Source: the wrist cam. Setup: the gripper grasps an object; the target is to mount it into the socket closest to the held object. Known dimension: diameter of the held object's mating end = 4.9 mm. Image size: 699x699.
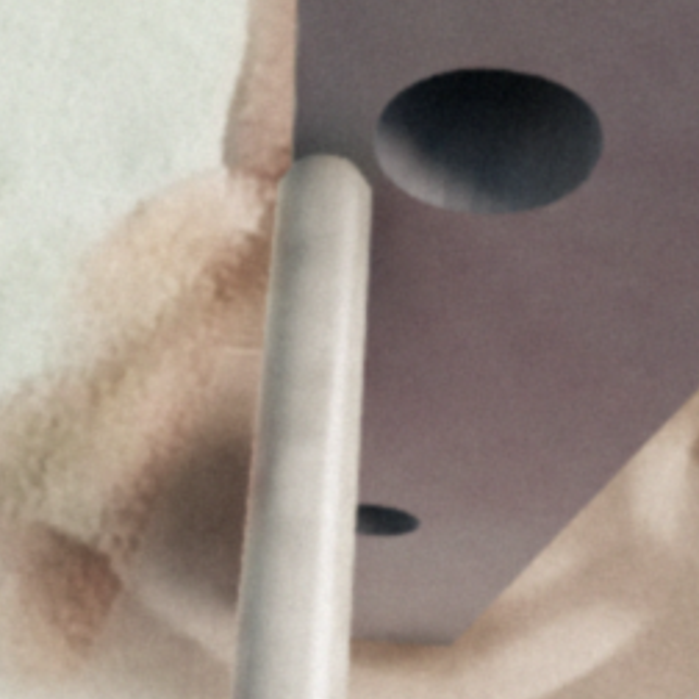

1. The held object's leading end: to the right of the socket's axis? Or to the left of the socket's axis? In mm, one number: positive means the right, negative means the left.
-7.5
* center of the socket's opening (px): [486, 148]
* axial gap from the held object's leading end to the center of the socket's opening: 0.2 mm
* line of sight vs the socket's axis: 54 deg
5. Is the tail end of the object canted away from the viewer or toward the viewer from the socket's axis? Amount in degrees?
1 deg away
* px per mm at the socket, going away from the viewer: 13.8
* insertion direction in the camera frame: [0.09, -0.97, 0.22]
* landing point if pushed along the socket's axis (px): [326, 172]
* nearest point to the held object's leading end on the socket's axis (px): [486, 152]
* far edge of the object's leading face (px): [326, 202]
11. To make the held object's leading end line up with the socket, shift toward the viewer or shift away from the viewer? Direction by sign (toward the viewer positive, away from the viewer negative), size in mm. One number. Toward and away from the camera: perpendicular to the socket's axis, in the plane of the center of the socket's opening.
3.0
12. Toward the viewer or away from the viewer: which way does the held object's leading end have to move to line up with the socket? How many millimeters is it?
3.0 mm toward
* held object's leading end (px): [326, 175]
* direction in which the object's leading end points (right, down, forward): [0.06, -0.98, 0.21]
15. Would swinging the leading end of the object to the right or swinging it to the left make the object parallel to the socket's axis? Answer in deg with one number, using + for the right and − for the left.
2
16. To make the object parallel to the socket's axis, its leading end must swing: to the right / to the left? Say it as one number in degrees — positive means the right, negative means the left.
2
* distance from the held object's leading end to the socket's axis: 8.1 mm
